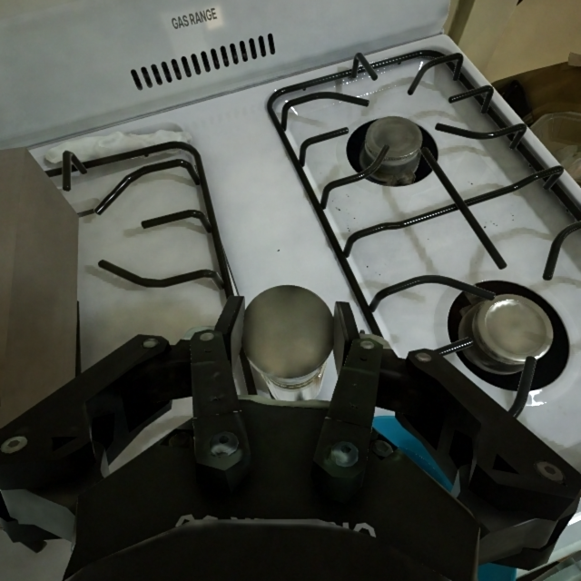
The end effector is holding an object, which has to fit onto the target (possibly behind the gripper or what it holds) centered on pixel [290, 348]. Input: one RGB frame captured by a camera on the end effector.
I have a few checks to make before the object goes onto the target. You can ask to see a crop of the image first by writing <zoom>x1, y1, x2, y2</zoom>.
<zoom>190, 220, 370, 400</zoom>
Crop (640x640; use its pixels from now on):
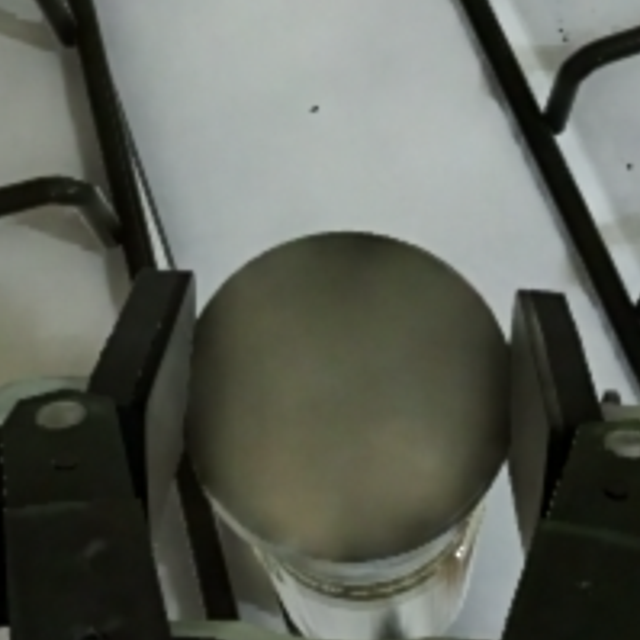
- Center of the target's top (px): (357, 458)
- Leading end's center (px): (345, 412)
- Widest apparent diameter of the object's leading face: 318 px
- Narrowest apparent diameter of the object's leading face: 310 px
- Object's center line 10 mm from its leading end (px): (347, 394)
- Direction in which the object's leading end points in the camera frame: [-0.04, 0.35, 0.93]
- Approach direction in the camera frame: [0.04, 0.41, 0.91]
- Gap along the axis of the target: 29 mm
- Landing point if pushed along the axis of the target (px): (354, 467)
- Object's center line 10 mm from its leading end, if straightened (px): (341, 390)

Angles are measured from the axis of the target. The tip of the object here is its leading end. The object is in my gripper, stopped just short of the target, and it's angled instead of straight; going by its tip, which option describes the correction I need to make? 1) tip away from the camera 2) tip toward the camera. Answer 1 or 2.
2

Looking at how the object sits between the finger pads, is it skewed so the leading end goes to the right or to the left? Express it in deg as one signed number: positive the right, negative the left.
-1

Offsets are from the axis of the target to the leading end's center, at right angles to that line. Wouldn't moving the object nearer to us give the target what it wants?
No

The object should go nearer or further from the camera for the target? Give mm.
Further, 1 mm.

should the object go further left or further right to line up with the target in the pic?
further right

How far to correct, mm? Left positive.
-1 mm

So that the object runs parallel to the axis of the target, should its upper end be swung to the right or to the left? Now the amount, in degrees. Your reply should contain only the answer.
4° left
